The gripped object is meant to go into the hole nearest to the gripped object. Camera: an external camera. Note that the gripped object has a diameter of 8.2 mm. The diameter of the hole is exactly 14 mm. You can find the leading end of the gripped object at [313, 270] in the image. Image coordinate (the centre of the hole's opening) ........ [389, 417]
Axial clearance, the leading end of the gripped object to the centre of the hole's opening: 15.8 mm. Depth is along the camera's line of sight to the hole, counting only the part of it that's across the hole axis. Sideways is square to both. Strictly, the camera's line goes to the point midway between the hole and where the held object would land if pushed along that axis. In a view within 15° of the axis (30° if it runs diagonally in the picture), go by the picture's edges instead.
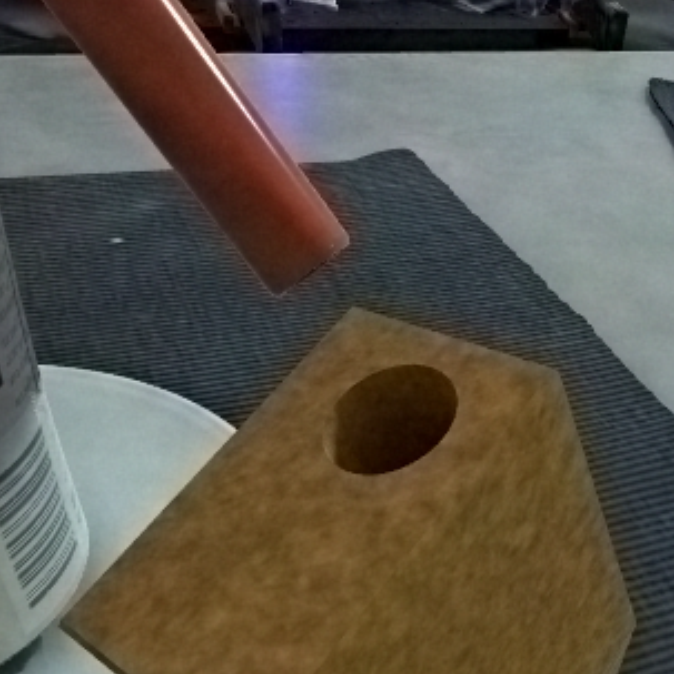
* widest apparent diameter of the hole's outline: 144 px
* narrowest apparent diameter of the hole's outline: 97 px
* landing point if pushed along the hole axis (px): [384, 396]
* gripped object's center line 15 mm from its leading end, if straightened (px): [219, 101]
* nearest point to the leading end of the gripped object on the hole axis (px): [317, 291]
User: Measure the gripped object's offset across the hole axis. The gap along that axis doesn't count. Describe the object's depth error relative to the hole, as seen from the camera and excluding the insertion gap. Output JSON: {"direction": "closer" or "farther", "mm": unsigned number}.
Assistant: {"direction": "farther", "mm": 3.0}
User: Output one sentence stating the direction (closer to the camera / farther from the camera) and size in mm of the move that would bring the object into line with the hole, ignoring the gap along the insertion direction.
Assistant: Move it 3.0 mm closer to the camera.
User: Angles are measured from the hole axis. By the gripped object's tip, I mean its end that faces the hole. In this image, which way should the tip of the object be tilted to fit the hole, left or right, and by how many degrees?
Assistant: Left, 8 degrees
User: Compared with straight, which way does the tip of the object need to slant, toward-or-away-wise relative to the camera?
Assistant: Away from the camera
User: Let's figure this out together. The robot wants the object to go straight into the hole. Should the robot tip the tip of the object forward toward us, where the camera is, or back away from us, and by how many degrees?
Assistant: Back away from us, 33 degrees.
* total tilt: 34°
